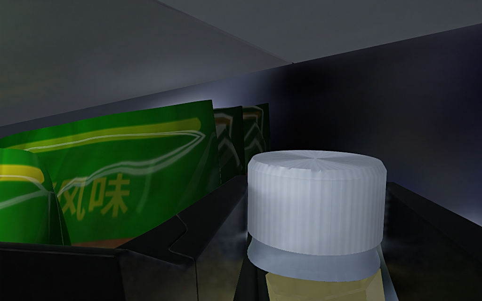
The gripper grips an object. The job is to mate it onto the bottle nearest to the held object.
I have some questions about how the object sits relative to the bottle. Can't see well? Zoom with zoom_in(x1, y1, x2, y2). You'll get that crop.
zoom_in(220, 51, 470, 301)
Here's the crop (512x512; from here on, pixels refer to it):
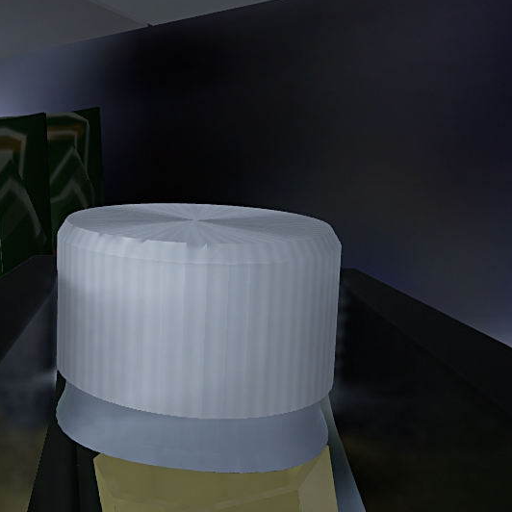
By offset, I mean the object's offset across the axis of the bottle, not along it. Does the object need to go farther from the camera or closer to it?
Closer to the camera, by 3 mm.
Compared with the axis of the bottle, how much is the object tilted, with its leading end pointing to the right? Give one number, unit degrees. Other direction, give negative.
-10.6
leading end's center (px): (188,408)
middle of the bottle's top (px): (205,452)
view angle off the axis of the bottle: 65.0°
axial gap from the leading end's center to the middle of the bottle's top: 5 mm
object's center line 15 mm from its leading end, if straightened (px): (171,303)
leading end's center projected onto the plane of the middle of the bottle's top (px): (194,445)
